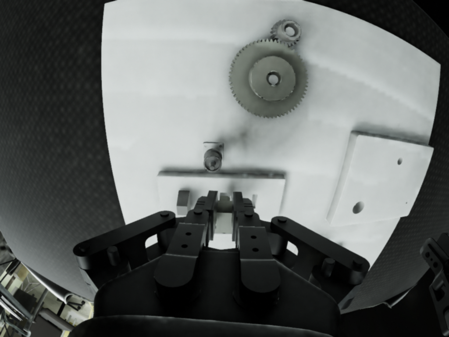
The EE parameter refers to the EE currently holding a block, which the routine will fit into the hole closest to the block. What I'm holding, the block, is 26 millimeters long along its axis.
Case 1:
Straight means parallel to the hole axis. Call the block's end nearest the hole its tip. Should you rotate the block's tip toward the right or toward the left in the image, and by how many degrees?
Toward the left, 3°
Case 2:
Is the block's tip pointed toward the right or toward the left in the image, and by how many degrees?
Toward the right, 3°
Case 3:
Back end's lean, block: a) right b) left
b
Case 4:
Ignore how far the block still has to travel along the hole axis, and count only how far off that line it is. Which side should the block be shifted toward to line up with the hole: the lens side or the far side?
the far side
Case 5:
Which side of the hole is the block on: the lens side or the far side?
the lens side
